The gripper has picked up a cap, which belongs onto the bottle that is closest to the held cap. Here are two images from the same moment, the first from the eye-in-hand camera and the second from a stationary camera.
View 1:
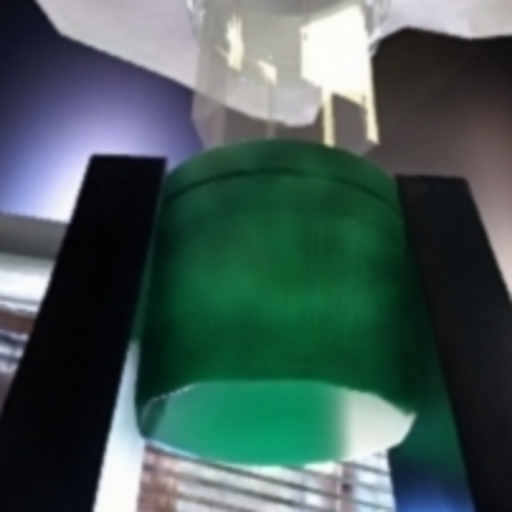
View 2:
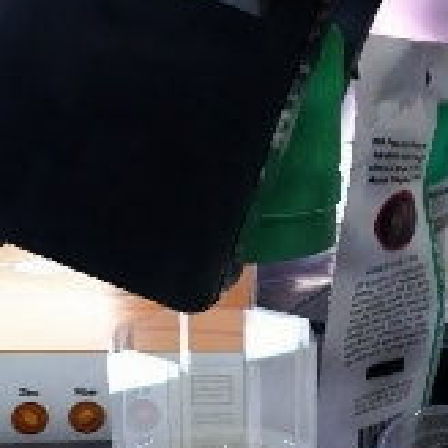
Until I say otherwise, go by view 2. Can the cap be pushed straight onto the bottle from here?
Yes. It's lined up and straight, so guide it straight on.
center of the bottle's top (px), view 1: (286, 131)
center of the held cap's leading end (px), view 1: (278, 211)
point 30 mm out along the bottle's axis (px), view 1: (283, 422)
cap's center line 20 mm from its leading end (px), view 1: (273, 419)
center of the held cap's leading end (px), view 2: (207, 238)
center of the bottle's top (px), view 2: (214, 332)
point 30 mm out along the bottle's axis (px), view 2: (208, 19)
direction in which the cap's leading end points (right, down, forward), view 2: [-0.05, 0.97, 0.25]
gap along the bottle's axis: 0.0096 m
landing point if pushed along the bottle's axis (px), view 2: (209, 330)
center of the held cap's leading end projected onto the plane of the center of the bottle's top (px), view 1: (280, 134)
